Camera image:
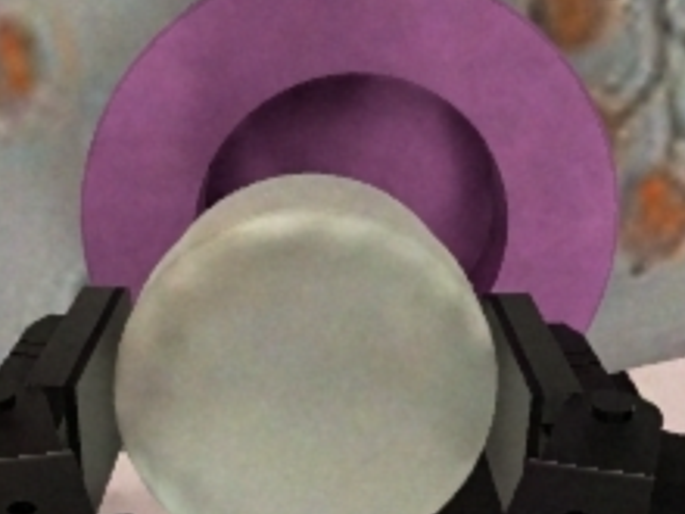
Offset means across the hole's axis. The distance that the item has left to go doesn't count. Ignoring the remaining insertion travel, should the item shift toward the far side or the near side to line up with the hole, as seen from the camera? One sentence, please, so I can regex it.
It should shift toward the near side.

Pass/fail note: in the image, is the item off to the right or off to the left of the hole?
Off to the left
